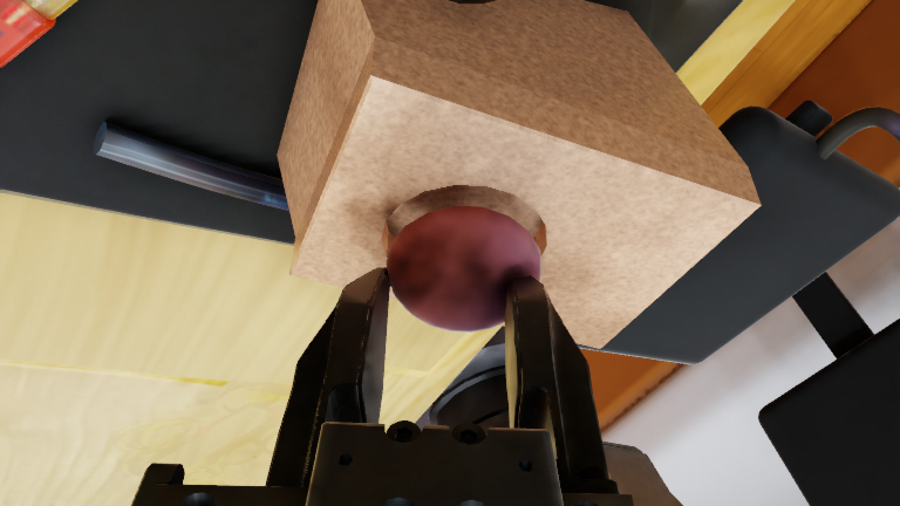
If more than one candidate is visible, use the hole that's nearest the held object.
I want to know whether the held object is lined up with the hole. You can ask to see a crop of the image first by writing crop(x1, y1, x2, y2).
crop(300, 80, 650, 430)
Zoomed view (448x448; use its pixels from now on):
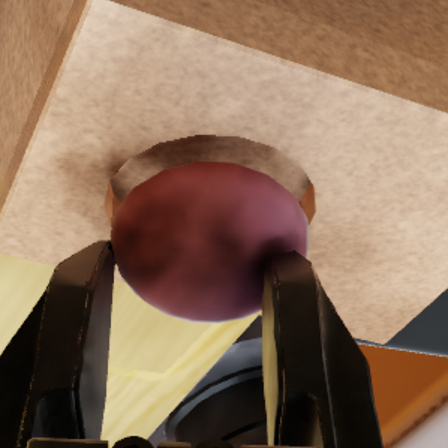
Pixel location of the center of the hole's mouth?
(210, 208)
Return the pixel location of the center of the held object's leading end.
(209, 231)
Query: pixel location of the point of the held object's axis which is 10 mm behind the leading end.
(209, 266)
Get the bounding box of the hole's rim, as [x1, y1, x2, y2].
[105, 134, 315, 270]
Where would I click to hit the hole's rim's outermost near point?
(209, 134)
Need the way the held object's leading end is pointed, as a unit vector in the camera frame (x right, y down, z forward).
[0.01, -0.67, 0.74]
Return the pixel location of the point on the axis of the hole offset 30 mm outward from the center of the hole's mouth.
(211, 329)
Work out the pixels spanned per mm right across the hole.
4.7
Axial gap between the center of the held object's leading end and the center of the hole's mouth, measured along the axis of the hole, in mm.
8.9 mm
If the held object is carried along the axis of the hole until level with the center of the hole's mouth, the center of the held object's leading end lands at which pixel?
(209, 198)
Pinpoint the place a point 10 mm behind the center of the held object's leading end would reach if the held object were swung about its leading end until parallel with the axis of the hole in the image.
(210, 272)
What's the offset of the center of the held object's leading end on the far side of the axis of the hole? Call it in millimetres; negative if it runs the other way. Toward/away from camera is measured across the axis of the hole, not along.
-3.4
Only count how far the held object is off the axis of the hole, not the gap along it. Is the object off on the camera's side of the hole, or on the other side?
the camera's side
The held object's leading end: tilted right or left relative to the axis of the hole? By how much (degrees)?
0 degrees
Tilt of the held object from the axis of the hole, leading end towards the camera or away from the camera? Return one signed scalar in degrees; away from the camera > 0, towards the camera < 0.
9
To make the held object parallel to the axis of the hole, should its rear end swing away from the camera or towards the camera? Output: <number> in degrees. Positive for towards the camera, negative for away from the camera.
-9
